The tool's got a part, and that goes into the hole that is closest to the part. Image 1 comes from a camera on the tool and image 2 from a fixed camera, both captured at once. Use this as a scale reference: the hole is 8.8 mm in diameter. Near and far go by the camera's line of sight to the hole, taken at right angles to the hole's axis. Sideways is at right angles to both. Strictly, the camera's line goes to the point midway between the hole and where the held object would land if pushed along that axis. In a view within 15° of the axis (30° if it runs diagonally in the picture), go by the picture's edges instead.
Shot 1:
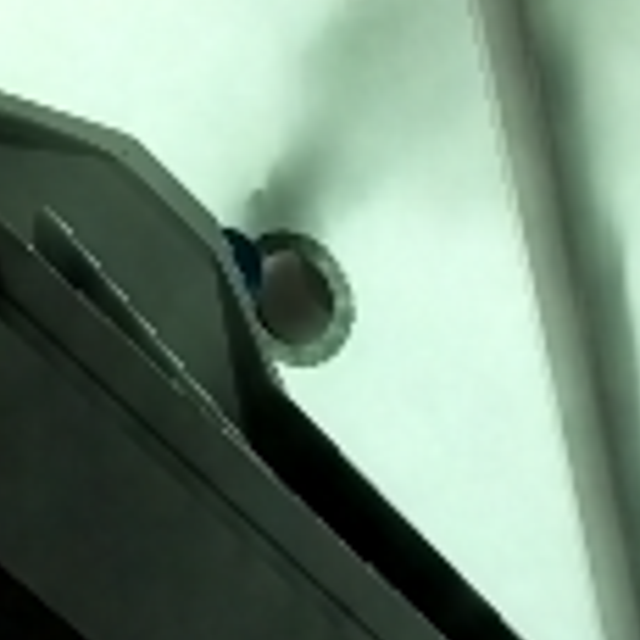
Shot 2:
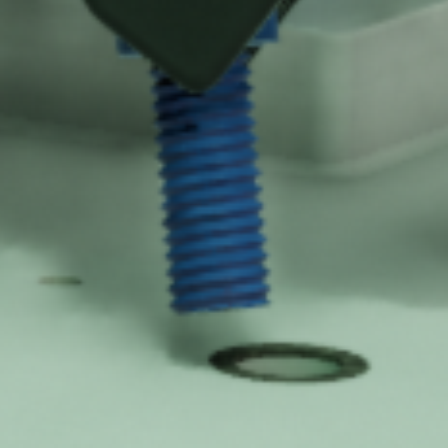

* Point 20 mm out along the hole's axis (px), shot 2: (298, 111)

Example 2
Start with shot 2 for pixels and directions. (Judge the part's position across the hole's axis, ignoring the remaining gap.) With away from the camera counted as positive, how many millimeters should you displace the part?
1.6 mm
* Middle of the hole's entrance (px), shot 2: (289, 362)
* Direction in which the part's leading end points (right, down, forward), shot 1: [0.44, 0.17, 0.88]
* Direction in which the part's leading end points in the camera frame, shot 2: [0.10, 0.99, 0.06]

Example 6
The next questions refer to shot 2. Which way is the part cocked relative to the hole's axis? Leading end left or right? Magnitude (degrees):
Right, 8°
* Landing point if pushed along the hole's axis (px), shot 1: (246, 259)

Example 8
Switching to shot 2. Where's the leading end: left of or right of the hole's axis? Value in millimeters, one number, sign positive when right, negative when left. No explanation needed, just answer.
-5.5
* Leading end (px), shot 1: (222, 271)

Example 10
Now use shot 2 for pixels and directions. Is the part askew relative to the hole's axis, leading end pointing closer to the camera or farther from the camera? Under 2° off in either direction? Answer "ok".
Closer

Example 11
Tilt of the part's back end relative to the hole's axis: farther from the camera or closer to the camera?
Farther
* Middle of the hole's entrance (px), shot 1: (292, 299)
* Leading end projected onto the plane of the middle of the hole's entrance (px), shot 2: (219, 365)
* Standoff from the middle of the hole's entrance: 4.4 mm
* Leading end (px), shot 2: (221, 310)

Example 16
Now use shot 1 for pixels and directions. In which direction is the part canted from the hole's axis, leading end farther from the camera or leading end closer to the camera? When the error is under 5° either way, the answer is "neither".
Farther

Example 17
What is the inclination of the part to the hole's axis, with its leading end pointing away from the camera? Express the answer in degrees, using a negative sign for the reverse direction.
12

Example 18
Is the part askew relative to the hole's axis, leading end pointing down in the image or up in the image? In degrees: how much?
Down, 10°
